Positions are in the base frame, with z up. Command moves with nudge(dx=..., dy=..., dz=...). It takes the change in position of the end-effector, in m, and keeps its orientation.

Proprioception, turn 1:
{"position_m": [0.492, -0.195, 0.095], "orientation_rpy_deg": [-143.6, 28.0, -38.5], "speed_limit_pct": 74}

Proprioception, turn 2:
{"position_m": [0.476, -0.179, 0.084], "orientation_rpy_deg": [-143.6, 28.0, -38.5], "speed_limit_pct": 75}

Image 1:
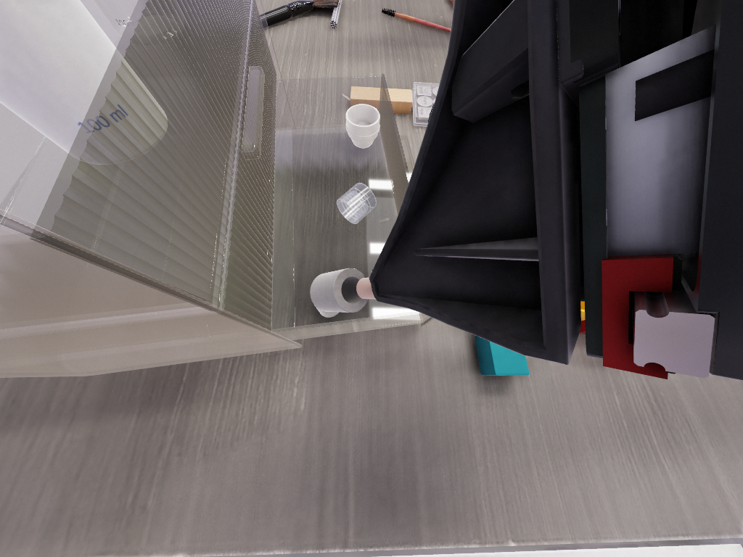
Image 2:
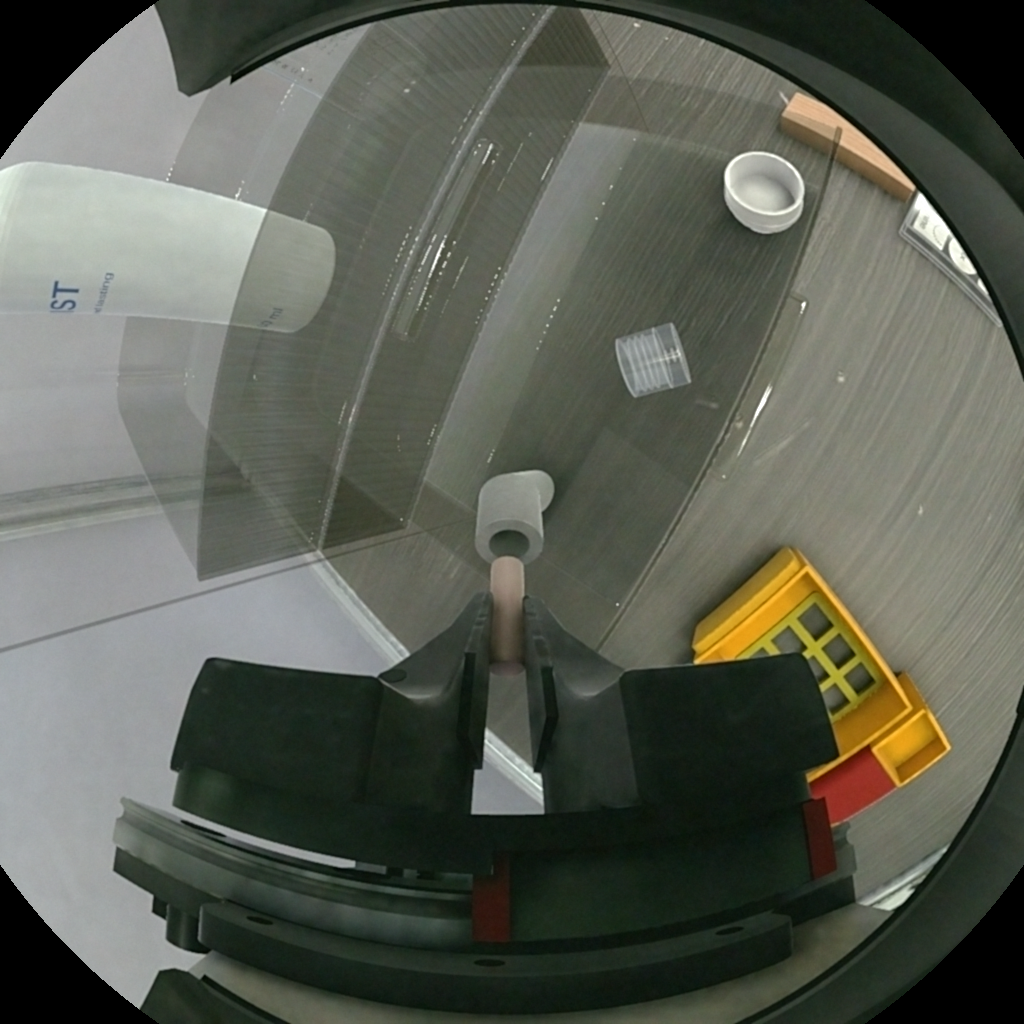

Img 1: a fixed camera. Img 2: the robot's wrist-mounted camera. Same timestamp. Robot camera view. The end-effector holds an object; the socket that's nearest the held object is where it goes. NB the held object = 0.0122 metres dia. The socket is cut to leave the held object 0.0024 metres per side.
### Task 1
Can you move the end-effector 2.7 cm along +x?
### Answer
nudge(dx=0.027, dy=0.000, dz=0.000)
